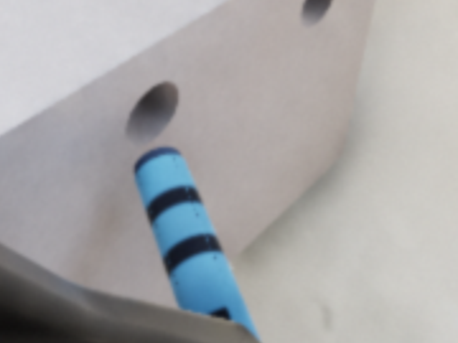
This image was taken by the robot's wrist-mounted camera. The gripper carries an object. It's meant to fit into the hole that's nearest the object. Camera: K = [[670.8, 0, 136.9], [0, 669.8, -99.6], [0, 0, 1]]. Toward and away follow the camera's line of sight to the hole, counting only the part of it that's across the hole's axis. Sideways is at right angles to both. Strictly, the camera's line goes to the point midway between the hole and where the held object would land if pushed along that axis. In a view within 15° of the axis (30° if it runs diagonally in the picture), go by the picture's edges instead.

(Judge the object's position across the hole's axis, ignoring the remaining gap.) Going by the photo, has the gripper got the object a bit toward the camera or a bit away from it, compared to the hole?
A bit toward the camera, 2 mm.

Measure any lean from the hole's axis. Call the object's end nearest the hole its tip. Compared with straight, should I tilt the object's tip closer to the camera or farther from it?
Closer to the camera.

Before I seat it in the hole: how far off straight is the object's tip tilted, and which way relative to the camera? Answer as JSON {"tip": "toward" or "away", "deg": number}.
{"tip": "away", "deg": 7}

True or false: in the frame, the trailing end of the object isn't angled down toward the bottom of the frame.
False

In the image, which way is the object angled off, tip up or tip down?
Tip up

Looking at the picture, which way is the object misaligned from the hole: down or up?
Down

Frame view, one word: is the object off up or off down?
down

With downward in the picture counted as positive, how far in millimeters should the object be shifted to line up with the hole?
-5 mm
